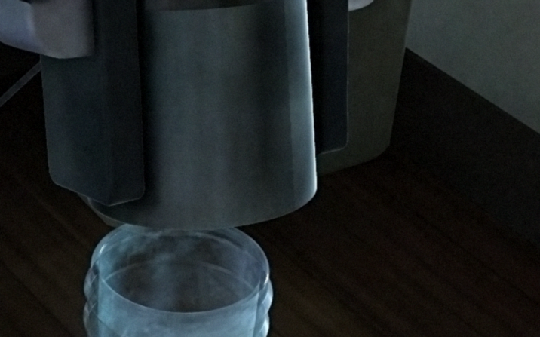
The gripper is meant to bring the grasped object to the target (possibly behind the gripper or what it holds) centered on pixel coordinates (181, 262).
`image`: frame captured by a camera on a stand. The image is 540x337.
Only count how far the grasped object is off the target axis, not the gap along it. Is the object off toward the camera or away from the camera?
away from the camera
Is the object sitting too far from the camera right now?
Yes
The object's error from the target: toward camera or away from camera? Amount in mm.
Away from camera, 0.8 mm.
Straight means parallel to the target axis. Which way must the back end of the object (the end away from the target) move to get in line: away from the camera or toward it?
Toward it
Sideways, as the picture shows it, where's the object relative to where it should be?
Too far right
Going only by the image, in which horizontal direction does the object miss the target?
Rightward
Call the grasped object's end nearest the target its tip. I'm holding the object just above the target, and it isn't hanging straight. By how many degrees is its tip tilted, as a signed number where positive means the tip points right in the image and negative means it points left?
7°
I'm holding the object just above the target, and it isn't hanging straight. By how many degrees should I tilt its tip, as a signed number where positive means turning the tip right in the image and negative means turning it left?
-7°
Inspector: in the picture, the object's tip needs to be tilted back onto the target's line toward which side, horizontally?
Left
